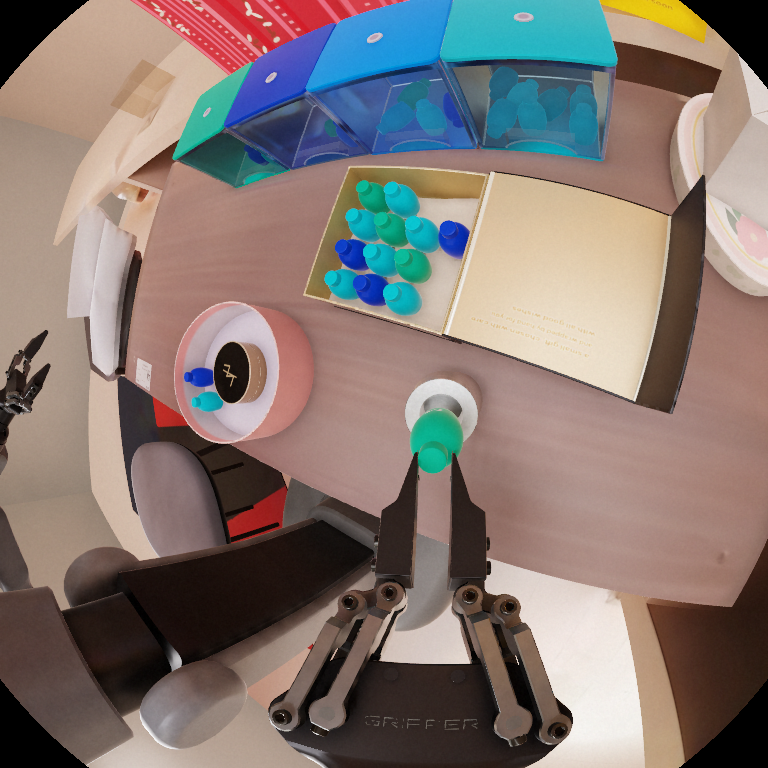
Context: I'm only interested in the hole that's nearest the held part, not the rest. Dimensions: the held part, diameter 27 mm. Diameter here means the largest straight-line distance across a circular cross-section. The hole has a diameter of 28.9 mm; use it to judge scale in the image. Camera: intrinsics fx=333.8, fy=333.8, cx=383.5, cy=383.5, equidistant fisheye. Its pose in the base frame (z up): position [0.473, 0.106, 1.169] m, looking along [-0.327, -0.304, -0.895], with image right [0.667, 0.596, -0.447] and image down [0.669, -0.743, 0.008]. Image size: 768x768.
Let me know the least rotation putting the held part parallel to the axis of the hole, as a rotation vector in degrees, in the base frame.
[-2, -1, 1]
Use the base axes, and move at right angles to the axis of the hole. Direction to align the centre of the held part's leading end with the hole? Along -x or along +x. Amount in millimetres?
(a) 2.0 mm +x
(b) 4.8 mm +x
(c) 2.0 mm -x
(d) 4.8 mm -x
a
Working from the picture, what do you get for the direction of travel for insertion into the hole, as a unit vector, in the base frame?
[-0.30, 0.00, -0.95]
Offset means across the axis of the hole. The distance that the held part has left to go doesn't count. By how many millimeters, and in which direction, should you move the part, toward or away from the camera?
4.8 mm away from the camera
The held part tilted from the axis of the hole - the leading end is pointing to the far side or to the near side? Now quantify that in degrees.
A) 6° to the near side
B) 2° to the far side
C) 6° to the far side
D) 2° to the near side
D
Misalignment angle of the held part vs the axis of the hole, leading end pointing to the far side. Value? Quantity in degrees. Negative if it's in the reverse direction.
-2
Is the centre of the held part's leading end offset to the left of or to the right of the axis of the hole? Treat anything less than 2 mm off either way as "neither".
neither
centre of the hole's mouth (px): x=441, y=415
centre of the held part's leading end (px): x=439, y=427
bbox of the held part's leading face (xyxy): [418, 407, 460, 446]
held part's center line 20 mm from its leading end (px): x=436, y=441
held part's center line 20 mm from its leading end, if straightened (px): x=436, y=440
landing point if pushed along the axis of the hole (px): x=443, y=408
